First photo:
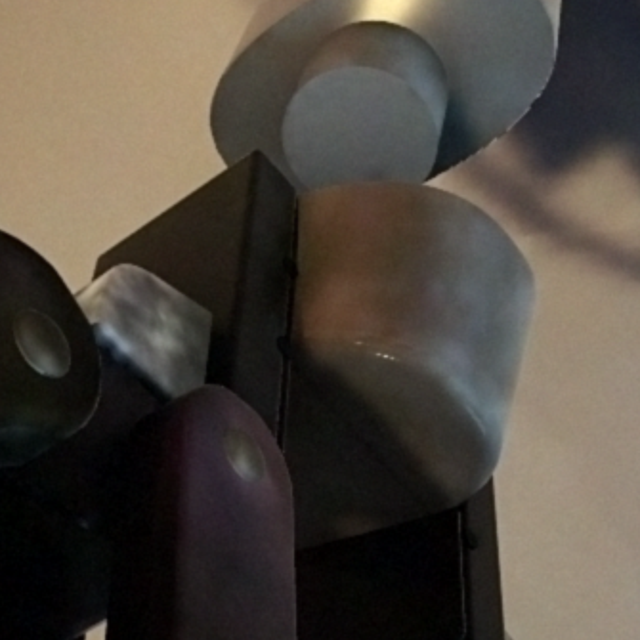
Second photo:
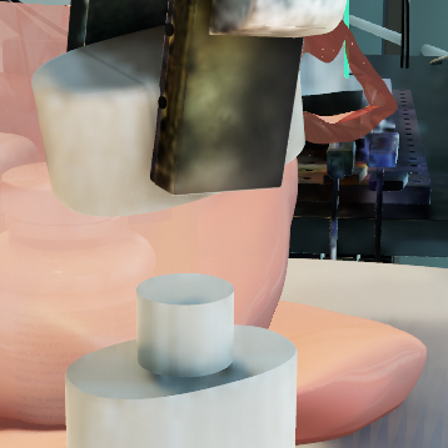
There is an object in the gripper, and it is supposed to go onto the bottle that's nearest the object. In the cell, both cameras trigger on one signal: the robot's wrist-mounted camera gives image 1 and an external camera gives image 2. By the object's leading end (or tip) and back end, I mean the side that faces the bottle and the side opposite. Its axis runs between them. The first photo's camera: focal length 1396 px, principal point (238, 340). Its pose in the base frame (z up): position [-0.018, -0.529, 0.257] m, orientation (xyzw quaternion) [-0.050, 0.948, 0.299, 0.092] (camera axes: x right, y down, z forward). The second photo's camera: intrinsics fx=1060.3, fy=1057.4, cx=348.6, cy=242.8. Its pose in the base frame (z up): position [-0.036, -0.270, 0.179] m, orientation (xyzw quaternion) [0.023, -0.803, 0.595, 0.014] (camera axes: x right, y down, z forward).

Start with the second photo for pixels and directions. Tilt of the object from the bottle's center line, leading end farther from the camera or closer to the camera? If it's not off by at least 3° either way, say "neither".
farther

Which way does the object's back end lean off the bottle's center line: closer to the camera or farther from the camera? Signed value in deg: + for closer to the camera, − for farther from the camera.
11.9

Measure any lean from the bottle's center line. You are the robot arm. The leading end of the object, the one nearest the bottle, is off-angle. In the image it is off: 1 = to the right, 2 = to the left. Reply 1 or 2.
1

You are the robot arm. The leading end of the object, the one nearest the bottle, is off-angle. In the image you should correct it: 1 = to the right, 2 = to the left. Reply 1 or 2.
2

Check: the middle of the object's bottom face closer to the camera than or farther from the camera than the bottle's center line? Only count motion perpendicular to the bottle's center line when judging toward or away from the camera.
closer

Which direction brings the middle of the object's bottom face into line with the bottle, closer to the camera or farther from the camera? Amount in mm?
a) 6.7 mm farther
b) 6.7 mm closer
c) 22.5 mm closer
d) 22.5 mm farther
a
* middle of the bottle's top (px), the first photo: (358, 140)
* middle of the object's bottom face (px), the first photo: (325, 308)
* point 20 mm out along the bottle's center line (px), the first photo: (332, 226)
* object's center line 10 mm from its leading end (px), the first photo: (300, 379)
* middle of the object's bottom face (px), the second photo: (183, 164)
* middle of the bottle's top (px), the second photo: (185, 288)
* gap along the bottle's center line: 25.3 mm
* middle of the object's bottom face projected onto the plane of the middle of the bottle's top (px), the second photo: (182, 300)
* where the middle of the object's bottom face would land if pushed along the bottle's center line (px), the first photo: (358, 192)
